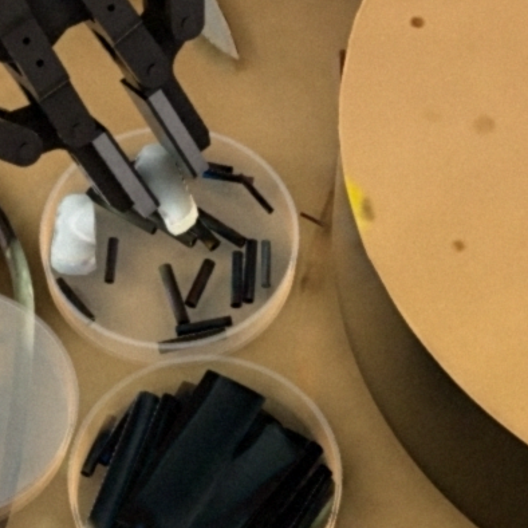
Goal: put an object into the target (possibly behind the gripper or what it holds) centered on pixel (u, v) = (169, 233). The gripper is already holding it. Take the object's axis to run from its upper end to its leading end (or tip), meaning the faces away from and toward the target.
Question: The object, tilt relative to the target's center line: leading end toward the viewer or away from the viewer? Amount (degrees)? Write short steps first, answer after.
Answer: Leading end at (168, 193)
10 mm back along its center line: (162, 179)
If it were straight, that would be at (168, 177)
The difference has a component of 1.1 px toward the viewer
At about 2.49 px/mm, that's 1.1 / 2.49 = 0.4 mm
Its upper end leans asin(0.4 / 10) = 2° that way, so its leading end points away from the viewer
Final answer: Away, 2 deg
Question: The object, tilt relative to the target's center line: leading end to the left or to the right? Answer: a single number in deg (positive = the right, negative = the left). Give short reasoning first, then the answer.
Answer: Leading end at (168, 193)
10 mm back along its center line: (162, 179)
If it were straight, that would be at (168, 177)
The difference has a component of 6.0 px to the left
At about 2.95 px/mm, that's 6.0 / 2.95 = 2.0 mm
Its upper end leans asin(2.0 / 10) = 12° that way, so its leading end points to the right
Final answer: +12
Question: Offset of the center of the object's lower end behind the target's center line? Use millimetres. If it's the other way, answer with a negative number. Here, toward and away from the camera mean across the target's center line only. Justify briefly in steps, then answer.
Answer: Leading end at (168, 193), target at (169, 233)
Gap along the axis ≈ 25.8 mm
Pushed straight in, it lands at (170, 232)
Its miss has a component of 1.0 px away from the viewer
Scale that way ≈ 2.43 px/mm
Offset = 1.0 / 2.43 = 0.4 mm
Final answer: +0.4
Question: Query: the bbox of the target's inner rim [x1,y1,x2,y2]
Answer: [44, 129, 293, 342]
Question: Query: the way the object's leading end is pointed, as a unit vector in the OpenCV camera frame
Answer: [0.20, 0.44, 0.87]
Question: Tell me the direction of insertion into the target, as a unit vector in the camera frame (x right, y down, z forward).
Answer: [0.00, 0.50, 0.87]
